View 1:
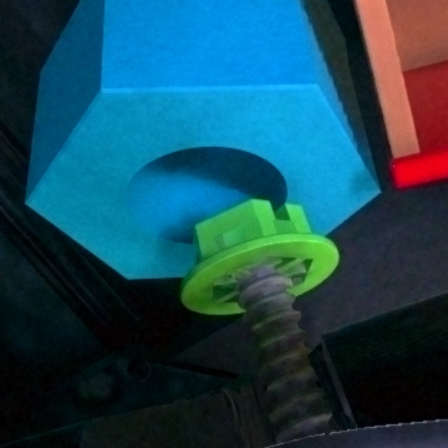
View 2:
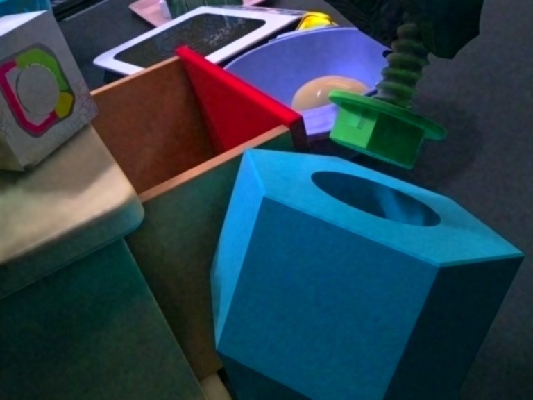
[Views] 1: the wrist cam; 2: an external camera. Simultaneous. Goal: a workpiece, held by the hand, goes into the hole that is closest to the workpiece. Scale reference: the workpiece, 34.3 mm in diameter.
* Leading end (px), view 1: [245, 228]
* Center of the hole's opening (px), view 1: [206, 199]
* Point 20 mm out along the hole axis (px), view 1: [211, 276]
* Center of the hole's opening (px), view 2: [375, 196]
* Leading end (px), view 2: [370, 154]
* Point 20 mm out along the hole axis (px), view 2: [400, 127]
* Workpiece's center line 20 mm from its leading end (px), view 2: [397, 87]
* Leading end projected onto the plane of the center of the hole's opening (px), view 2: [359, 185]
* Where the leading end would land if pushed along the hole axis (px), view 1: [241, 193]

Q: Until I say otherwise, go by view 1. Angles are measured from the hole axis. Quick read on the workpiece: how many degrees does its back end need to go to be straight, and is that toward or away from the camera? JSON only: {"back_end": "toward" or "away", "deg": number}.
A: {"back_end": "toward", "deg": 7}

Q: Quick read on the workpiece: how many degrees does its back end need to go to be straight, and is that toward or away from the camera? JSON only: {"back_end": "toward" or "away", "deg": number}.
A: {"back_end": "toward", "deg": 7}

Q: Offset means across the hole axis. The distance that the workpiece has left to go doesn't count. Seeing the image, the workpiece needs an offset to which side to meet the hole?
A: The left

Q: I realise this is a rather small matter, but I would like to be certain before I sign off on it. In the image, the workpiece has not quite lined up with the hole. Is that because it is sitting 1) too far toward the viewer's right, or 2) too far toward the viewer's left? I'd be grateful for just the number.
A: 1

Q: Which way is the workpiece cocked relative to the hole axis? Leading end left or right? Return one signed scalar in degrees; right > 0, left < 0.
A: -10

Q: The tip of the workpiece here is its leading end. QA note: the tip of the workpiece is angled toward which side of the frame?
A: Left

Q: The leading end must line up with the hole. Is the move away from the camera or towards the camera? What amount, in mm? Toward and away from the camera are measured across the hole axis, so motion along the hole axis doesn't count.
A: 1.3 mm away

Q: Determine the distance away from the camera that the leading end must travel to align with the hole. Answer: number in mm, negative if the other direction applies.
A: 1.3

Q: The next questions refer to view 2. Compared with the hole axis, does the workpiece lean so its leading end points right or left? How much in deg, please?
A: 1° left

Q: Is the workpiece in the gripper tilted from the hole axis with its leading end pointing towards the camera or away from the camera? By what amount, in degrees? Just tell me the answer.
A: 12° towards
